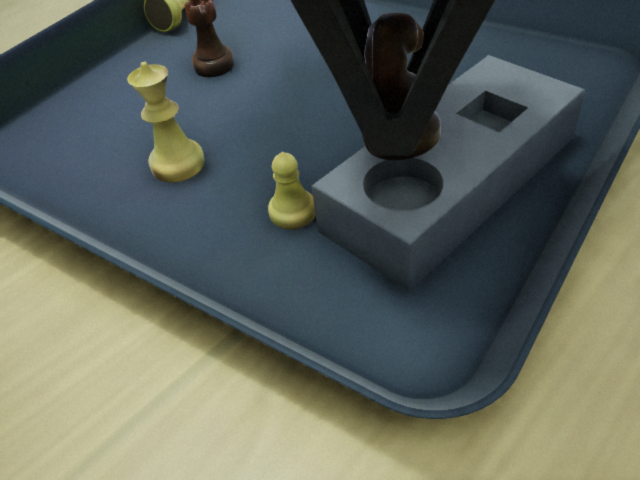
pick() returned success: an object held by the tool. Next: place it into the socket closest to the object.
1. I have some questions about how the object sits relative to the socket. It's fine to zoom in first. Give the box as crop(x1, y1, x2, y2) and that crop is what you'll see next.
crop(270, 0, 590, 320)
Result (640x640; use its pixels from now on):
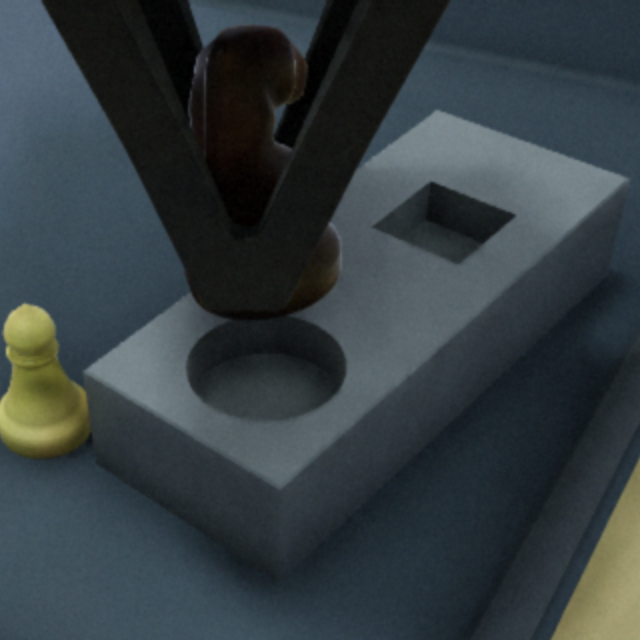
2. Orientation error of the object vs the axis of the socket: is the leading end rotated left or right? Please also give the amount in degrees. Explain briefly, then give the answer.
Leading end at x=265, y=279
30 mm back along its center line: x=242, y=131
If it were straight, that would be at x=265, y=136
The difference has a component of 23.1 px left
At about 5.93 px/mm, that's 23.1 / 5.93 = 3.9 mm
Its back end leans asin(3.9 / 30) = 7° that way, so its leading end points right
So: Right, 7 degrees
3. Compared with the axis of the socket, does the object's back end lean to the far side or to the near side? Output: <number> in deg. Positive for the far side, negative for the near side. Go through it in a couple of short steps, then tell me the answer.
If it were straight, the object would be seen about 52° from end-on
It's seen about 58° from end-on
Its back end leans 58 - 52 = 6° to the far side, so its leading end points to the near side
So: +6
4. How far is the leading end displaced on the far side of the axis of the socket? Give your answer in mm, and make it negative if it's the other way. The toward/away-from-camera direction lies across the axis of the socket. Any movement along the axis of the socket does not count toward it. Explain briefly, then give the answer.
Leading end at x=265, y=279, socket at x=265, y=365
Gap along the axis ≈ 18.8 mm
Pushed straight in, it lands at x=265, y=355
Its miss has a component of 9.8 px to the far side
Scale that way ≈ 3.37 px/mm
Offset = 9.8 / 3.37 = 2.9 mm
So: +2.9
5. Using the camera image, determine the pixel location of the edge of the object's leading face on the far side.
x=266, y=239
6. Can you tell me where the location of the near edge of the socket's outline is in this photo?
x=265, y=420
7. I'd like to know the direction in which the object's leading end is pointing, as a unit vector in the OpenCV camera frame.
[0.22, 0.74, 0.64]
